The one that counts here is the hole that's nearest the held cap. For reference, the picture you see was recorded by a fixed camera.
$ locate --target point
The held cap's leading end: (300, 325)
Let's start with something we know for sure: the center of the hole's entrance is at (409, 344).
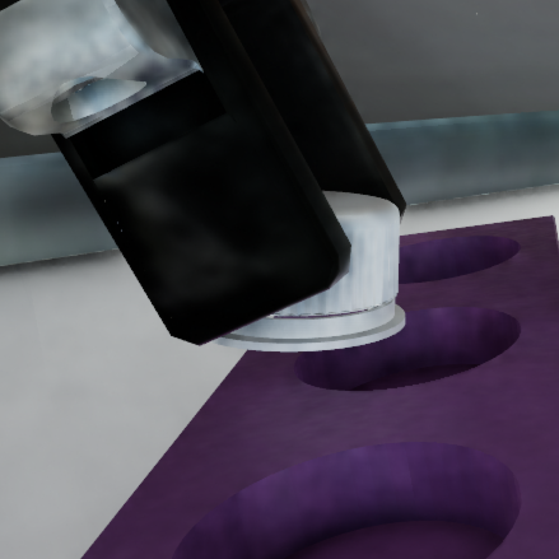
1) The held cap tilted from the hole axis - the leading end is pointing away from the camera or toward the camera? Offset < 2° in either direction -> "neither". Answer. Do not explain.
neither
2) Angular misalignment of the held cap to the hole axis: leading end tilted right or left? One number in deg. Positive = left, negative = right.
+11
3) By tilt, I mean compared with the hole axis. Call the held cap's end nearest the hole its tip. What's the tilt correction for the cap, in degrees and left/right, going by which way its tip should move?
11° right
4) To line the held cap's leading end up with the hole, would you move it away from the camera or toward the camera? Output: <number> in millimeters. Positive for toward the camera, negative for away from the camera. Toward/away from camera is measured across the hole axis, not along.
-8.4
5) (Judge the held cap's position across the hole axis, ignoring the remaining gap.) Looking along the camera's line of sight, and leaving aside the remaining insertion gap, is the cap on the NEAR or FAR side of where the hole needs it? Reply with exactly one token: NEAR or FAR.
NEAR
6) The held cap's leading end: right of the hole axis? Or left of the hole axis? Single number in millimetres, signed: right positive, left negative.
-13.9
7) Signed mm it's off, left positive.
13.9 mm
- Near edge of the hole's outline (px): (422, 383)
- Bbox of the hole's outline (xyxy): [293, 306, 521, 391]
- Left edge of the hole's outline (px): (293, 368)
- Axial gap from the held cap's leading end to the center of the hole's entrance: 8.5 mm
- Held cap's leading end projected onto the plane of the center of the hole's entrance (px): (312, 384)
